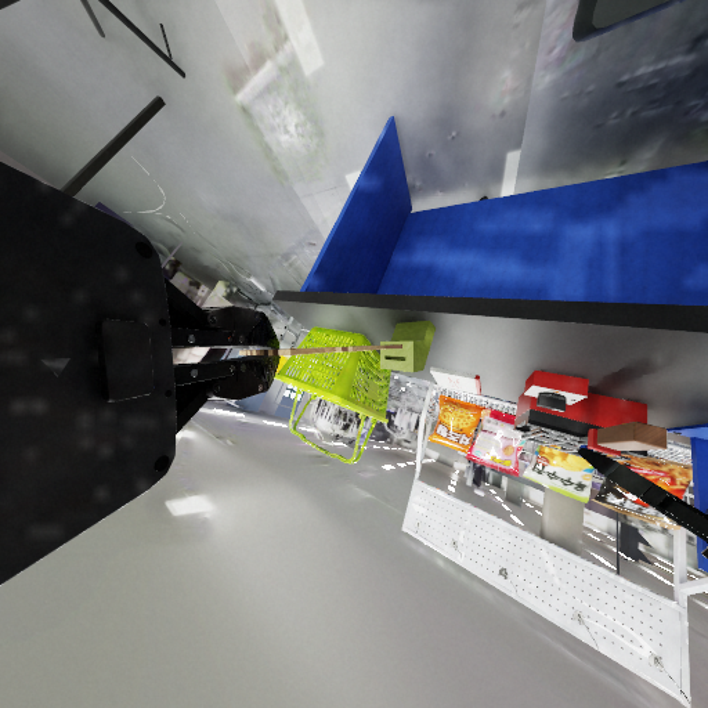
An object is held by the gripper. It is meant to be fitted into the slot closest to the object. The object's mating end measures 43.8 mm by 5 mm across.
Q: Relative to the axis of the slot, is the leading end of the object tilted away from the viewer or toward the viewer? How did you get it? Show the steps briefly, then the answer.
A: If it were straight, the object would be seen about 41° from end-on
It's seen about 39° from end-on
Its back end leans 41 - 39 = 2° toward the viewer, so its leading end points away from the viewer
=> Away

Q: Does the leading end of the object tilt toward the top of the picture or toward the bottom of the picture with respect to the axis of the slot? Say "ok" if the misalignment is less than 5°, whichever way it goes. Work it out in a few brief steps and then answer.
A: Leading end at (384, 346)
50 mm back along its center line: (362, 347)
If it were straight, that would be at (361, 347)
The difference has a component of 0.1 px toward the top of the picture
At about 0.7 px/mm, that's 0.1 / 0.7 = 0.1 mm
Its back end leans asin(0.1 / 50) = 0° that way
=> ok

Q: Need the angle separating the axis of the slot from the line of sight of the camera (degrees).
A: 38°

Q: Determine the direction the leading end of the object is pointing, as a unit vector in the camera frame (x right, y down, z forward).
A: [0.73, -0.05, 0.68]

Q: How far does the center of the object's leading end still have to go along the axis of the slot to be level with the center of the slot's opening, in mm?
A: Unclear from this far: probably 7 to 45 mm. A closer look would settle it.

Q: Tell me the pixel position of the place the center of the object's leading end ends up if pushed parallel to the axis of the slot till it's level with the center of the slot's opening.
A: (398, 345)

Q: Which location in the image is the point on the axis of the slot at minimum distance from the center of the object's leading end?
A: (380, 359)
